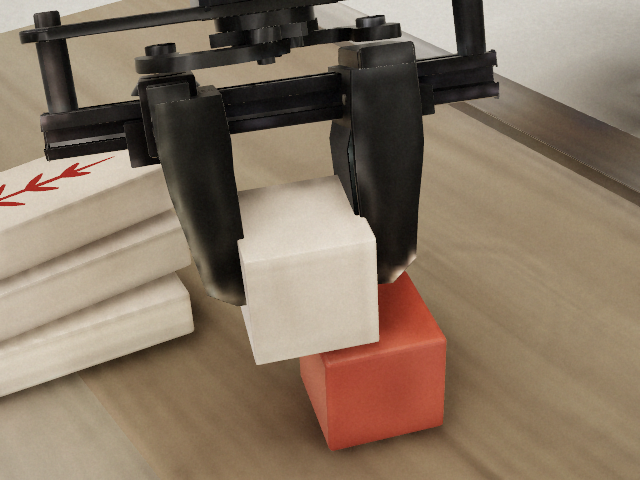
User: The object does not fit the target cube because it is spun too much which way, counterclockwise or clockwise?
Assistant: clockwise
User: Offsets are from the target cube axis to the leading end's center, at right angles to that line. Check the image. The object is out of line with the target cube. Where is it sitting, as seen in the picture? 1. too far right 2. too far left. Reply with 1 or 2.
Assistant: 2
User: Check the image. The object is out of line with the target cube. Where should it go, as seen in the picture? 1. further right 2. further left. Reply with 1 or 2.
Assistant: 1
